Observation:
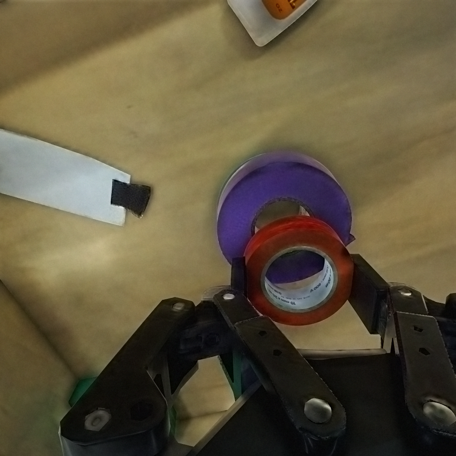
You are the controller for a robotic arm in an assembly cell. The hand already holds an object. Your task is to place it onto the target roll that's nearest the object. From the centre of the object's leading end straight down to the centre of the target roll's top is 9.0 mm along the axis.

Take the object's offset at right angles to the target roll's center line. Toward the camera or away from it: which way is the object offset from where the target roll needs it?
Away
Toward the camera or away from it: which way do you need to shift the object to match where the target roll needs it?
Toward
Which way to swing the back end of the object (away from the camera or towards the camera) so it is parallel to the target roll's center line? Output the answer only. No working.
Away
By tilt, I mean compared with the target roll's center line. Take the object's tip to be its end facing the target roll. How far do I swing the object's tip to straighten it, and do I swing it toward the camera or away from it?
6°, toward the camera
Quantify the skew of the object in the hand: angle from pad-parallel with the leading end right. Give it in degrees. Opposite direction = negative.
0
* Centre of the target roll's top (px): (283, 228)
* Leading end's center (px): (293, 262)
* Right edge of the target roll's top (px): (351, 208)
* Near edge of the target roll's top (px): (263, 165)
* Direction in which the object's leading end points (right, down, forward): [0.03, -0.33, 0.94]
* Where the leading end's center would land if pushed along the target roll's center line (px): (290, 253)
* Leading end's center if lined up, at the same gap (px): (285, 236)
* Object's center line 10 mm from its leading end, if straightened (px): (296, 272)
